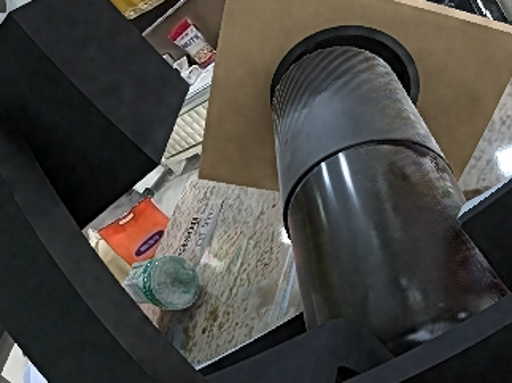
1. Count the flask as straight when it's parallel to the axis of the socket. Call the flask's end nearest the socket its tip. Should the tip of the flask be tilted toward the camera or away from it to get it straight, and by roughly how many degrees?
Toward the camera, 2°
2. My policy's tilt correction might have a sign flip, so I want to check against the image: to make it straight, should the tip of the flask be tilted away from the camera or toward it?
The tip should be tilted toward the camera.
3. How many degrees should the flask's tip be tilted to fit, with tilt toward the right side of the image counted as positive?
3°
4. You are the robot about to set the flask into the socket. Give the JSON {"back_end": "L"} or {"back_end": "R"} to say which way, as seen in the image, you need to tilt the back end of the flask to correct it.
{"back_end": "L"}
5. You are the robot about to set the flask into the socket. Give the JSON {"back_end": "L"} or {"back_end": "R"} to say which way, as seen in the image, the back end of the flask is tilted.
{"back_end": "R"}
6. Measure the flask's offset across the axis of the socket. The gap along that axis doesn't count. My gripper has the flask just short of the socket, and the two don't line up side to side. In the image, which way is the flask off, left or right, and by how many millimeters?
Left, 6.6 mm
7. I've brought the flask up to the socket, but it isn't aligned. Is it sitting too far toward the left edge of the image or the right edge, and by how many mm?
The left edge, 6.6 mm
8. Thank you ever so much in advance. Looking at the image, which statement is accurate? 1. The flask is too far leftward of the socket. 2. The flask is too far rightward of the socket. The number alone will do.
1
